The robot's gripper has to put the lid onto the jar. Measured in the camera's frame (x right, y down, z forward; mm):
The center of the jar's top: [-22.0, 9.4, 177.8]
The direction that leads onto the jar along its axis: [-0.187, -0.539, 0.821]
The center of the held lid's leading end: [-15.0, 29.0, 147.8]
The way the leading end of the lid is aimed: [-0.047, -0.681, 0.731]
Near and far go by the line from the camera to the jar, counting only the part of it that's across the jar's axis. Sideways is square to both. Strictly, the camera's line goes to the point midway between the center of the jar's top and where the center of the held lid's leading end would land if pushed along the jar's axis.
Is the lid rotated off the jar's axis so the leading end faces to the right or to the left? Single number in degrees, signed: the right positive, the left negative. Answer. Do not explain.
+8

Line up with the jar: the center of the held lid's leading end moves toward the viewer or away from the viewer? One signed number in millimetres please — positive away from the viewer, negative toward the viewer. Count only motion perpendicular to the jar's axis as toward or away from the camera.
+0.1

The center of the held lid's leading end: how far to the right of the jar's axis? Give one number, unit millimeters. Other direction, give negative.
+0.1

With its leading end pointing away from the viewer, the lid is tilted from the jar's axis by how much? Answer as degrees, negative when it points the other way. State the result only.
-9
